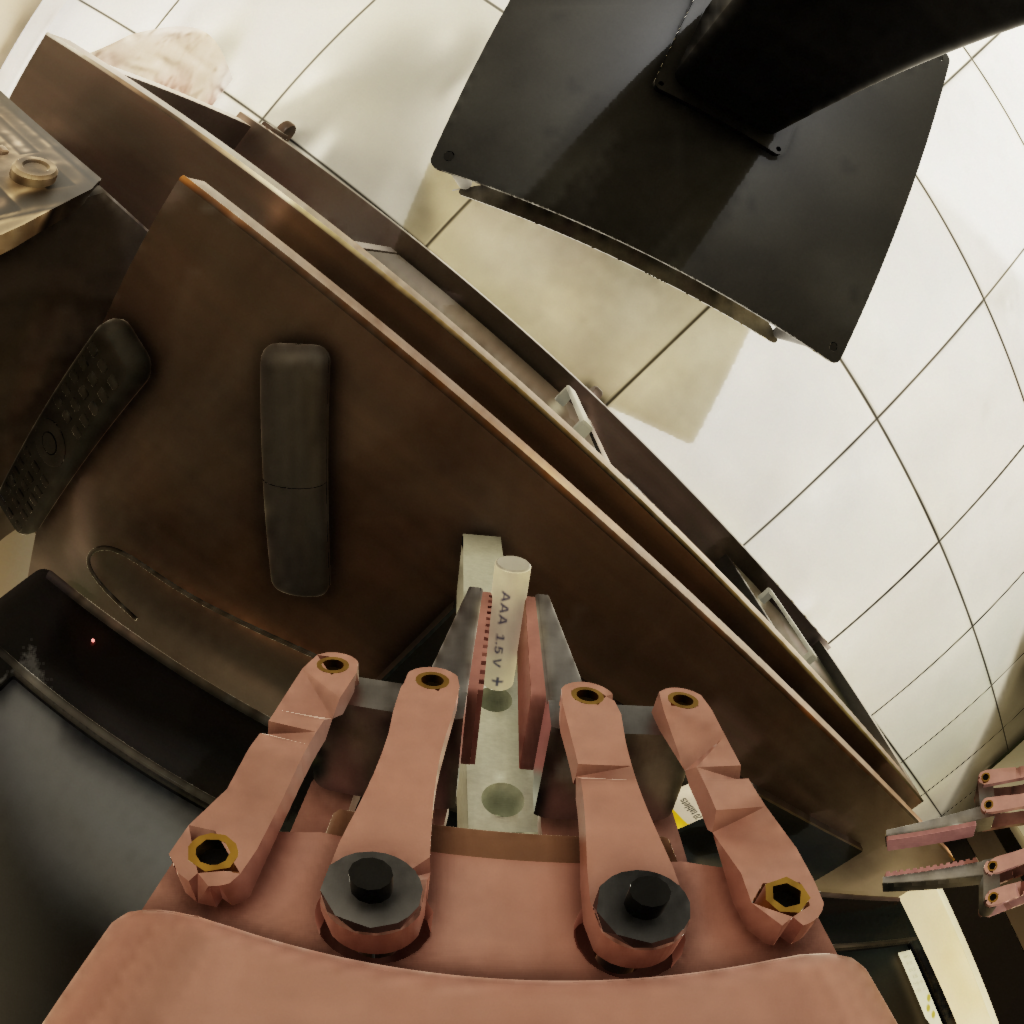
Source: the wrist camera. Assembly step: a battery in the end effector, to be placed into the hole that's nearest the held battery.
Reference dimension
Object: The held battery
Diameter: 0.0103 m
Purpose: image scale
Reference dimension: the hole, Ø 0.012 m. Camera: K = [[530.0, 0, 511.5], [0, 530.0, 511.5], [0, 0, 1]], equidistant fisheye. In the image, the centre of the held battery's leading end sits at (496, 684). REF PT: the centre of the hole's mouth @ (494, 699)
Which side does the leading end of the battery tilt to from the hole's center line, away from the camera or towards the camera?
towards
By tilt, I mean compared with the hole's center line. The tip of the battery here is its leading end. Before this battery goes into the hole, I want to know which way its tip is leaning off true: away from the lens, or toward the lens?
Toward the lens
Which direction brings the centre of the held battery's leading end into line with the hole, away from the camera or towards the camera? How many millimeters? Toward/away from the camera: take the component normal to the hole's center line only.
away, 2 mm
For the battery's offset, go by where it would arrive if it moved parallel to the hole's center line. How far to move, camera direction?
2 mm away from the camera.
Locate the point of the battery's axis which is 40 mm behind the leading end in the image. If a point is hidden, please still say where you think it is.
(511, 575)
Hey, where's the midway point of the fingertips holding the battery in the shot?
(505, 626)
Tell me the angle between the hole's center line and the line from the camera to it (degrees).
46°
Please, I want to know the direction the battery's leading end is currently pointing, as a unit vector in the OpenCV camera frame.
[-0.12, 0.93, 0.35]
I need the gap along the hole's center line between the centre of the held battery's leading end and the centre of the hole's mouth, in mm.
8 mm
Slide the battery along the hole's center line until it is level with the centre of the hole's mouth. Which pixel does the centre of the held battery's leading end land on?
(493, 702)
